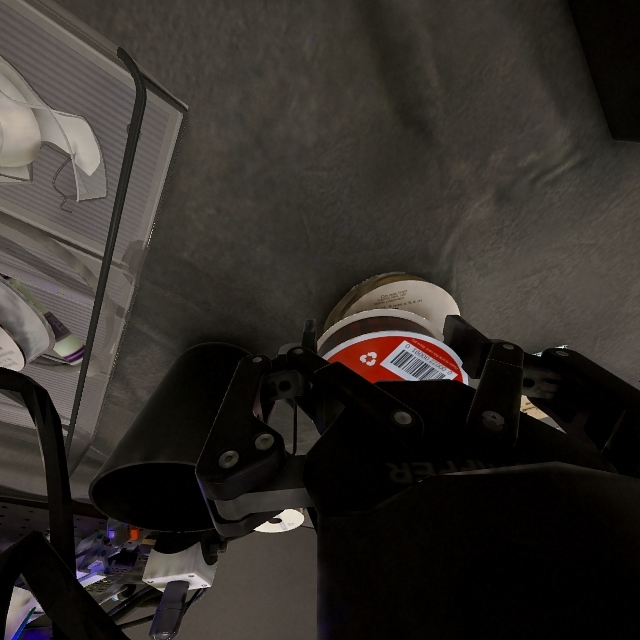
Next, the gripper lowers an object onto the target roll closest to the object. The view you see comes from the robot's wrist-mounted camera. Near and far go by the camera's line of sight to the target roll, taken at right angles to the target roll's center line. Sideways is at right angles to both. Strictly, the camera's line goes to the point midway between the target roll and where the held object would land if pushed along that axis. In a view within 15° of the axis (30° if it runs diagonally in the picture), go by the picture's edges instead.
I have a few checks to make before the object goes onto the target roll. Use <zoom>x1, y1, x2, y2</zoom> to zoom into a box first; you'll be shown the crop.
<zoom>320, 210, 540, 430</zoom>
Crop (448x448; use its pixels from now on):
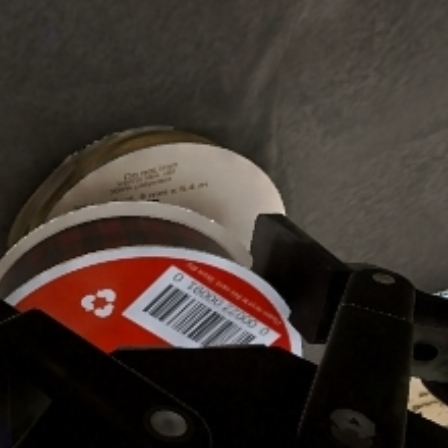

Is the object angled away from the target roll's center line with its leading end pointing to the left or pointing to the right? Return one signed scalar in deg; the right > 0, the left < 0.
4

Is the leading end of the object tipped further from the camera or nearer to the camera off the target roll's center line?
Further

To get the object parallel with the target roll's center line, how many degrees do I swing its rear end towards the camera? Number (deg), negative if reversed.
-5

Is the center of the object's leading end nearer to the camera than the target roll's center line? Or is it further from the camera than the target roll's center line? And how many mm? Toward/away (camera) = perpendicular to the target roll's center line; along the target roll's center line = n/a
2.5 mm further

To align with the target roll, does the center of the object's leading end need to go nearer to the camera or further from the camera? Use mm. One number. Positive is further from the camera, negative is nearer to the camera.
-2.5

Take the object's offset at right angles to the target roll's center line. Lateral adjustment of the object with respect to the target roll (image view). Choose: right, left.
Right

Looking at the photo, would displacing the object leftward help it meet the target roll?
No

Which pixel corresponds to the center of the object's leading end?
(116, 329)

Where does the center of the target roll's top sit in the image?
(119, 273)

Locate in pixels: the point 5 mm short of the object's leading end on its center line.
(119, 339)

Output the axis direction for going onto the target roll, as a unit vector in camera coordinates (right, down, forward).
[-0.07, -0.52, 0.85]

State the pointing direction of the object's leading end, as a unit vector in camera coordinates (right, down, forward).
[0.02, -0.47, 0.88]

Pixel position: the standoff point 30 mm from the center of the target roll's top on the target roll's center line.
(144, 328)

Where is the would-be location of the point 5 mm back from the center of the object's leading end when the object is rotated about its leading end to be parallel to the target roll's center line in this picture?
(120, 339)

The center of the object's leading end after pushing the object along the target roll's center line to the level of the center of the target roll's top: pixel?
(99, 286)
